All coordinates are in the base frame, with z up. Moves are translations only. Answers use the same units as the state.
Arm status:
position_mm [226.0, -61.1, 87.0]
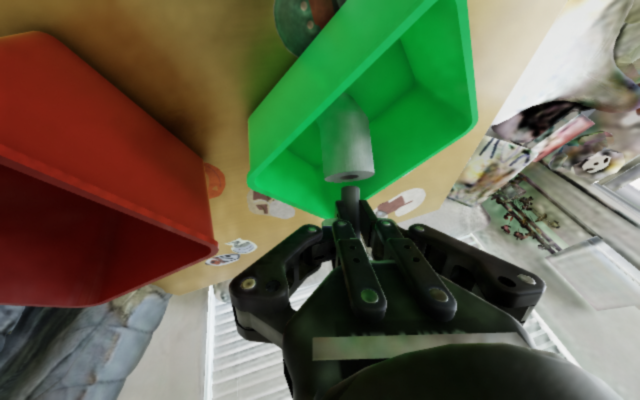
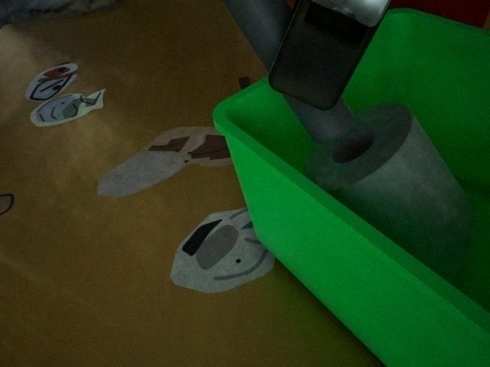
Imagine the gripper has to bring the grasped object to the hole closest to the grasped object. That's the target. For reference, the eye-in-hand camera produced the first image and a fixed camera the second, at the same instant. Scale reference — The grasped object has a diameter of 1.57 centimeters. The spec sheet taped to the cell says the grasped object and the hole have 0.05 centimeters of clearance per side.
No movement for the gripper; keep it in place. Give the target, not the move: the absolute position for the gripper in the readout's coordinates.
[226.0, -61.1, 87.0]
